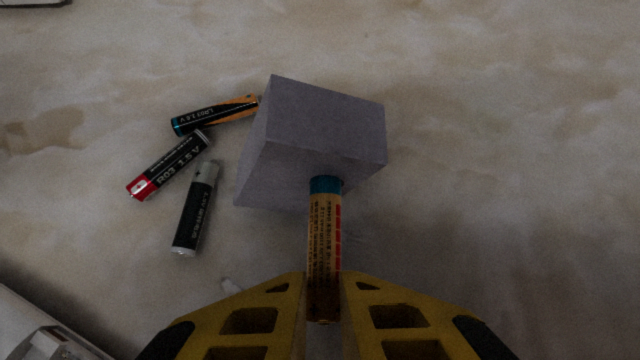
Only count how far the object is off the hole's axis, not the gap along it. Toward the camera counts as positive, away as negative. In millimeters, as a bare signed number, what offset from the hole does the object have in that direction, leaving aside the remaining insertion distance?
7

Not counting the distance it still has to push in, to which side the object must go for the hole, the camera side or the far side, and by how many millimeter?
To the far side, 7 mm.

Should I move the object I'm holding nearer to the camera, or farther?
I should move it farther.

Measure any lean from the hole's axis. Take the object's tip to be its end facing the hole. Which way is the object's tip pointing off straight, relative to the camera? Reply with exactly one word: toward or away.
toward

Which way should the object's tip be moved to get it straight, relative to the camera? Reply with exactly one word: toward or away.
away

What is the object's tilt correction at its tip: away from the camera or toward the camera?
The tip needs 4.7° away from the camera.
